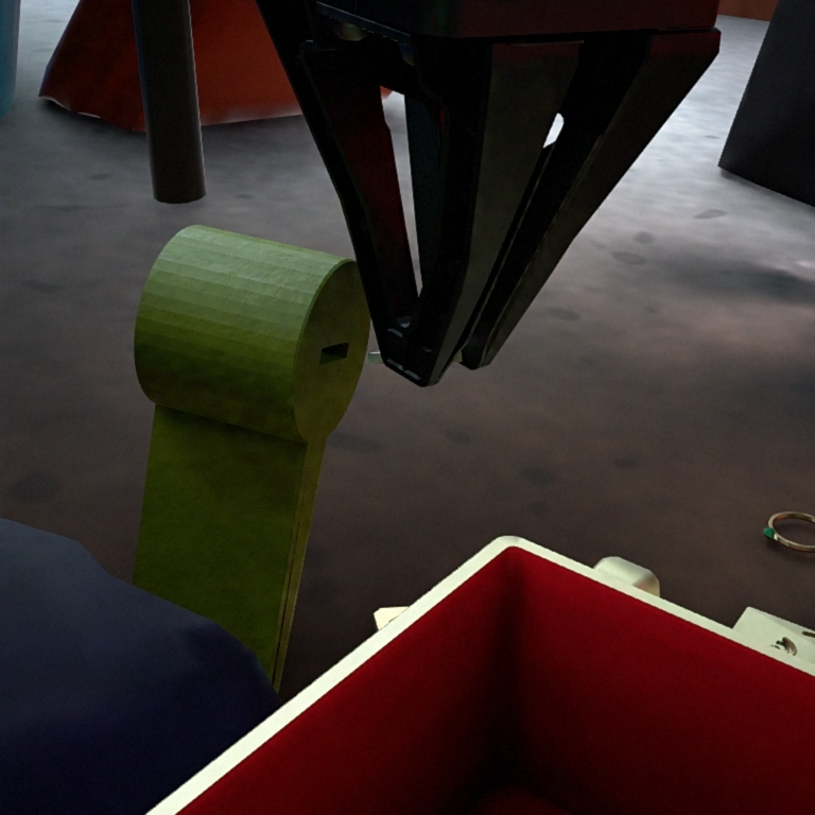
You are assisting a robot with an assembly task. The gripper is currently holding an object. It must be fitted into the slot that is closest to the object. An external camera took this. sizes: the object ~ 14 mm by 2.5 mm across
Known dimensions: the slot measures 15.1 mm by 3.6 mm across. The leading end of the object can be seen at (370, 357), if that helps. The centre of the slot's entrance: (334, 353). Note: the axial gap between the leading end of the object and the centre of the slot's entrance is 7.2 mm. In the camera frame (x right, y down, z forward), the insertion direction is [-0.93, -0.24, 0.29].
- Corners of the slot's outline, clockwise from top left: (321, 347), (349, 341), (346, 357), (318, 365)
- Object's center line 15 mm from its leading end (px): (440, 355)
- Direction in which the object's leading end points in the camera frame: [-0.97, 0.01, 0.25]
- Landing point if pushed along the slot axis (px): (338, 349)
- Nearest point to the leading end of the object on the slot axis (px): (366, 360)
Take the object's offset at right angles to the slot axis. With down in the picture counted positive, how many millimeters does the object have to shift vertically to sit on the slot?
1.0 mm
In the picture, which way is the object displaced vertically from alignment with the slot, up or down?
Up
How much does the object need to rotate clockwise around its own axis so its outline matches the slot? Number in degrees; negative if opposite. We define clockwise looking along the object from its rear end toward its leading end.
6
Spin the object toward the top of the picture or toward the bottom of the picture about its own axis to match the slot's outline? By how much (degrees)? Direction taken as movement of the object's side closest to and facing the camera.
6° up
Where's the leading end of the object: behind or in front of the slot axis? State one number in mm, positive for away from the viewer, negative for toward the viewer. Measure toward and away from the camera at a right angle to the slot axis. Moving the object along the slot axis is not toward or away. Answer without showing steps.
1.8
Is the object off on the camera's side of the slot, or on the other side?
the other side
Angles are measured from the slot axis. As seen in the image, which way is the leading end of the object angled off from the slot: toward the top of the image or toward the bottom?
bottom
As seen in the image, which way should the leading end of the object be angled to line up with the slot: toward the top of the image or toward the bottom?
top
